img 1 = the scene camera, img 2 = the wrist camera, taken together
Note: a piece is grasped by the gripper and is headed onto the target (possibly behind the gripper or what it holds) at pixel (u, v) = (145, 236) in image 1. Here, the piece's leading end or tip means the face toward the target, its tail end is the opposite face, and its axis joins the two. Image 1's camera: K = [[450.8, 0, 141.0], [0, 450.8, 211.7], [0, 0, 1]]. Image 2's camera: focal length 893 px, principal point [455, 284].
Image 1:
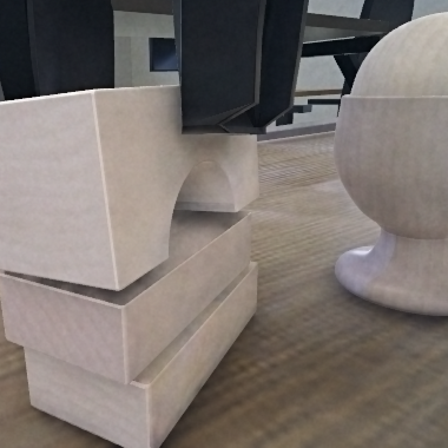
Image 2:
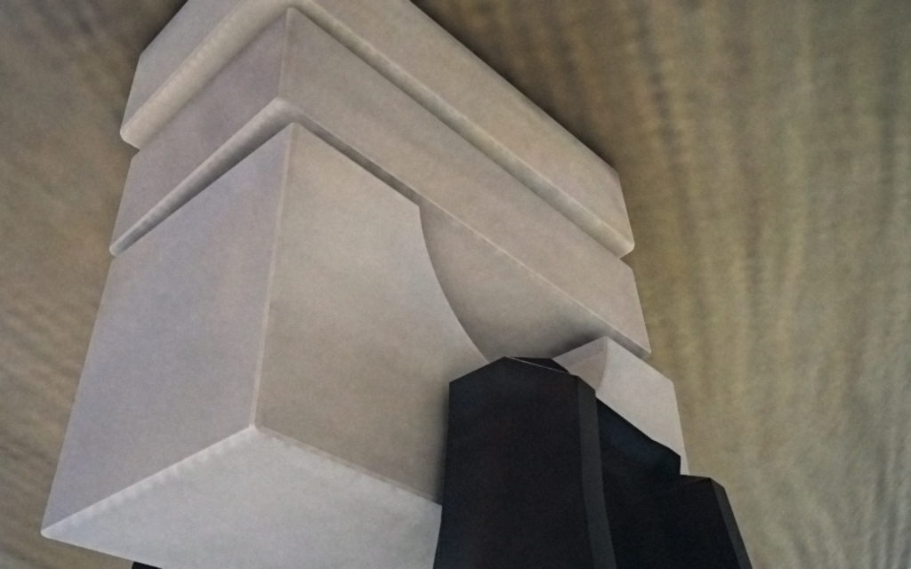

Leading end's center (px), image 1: [148, 227]
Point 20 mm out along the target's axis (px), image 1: [142, 146]
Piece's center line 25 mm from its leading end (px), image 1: [136, 111]
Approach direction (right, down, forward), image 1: [0.03, 0.96, 0.27]
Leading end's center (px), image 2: [422, 326]
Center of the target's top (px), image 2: [407, 310]
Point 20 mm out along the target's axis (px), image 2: [411, 466]
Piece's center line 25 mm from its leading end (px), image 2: [418, 540]
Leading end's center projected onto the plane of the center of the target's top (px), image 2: [421, 308]
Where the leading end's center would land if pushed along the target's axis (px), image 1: [148, 238]

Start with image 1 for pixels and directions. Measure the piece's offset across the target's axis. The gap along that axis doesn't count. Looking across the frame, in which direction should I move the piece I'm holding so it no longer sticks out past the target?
To the left.

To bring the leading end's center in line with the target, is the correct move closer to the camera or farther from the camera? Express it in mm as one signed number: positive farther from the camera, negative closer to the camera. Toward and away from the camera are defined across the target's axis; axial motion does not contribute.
+1.5

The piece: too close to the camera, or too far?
Too close

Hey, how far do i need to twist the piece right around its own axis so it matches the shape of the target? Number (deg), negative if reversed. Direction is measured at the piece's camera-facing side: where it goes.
+1

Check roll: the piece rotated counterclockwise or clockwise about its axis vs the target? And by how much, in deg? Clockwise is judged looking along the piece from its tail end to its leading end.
Clockwise, 1 degree

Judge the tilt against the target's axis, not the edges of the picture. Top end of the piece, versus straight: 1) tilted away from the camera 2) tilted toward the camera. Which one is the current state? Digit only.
1

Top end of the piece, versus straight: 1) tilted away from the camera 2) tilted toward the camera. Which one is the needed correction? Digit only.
2

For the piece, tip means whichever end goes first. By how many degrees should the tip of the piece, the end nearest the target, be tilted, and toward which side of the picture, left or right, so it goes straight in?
4° to the left

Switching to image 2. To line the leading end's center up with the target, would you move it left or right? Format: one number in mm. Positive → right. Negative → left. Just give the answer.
-1.6
